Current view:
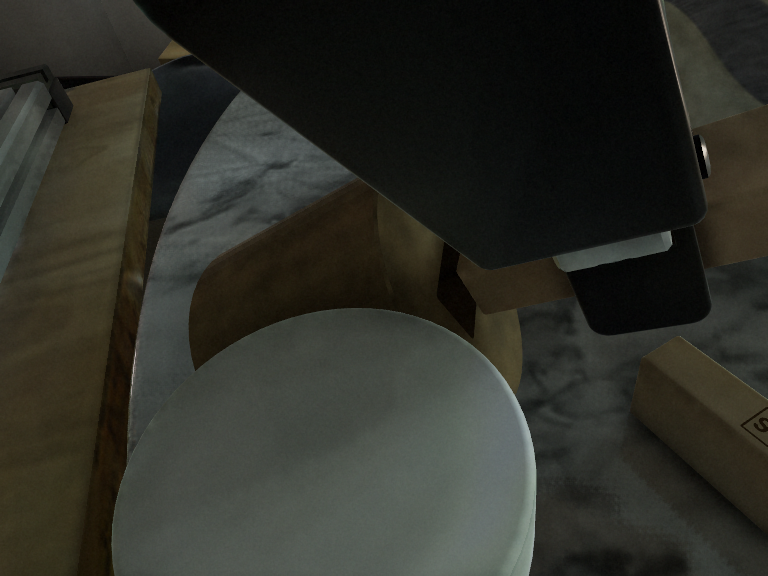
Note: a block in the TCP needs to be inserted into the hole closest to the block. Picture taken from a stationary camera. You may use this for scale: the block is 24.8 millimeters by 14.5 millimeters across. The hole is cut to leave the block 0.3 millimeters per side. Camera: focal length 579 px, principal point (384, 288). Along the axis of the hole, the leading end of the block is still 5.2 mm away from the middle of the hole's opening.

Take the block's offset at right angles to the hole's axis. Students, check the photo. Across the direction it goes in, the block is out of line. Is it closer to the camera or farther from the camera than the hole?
Farther
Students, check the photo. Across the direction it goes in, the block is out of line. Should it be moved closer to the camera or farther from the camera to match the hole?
Closer
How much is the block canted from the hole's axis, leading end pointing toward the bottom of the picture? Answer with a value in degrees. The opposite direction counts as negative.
-7
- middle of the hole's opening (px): (459, 278)
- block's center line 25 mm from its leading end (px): (588, 226)
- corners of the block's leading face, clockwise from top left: (470, 199), (495, 243), (483, 317), (454, 271)
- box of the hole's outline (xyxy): [436, 221, 479, 340]
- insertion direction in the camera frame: [-0.79, 0.33, 0.51]
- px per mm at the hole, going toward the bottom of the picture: 4.4
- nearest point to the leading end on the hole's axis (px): (479, 270)
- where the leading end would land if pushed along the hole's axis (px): (456, 264)
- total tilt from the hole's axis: 7 degrees
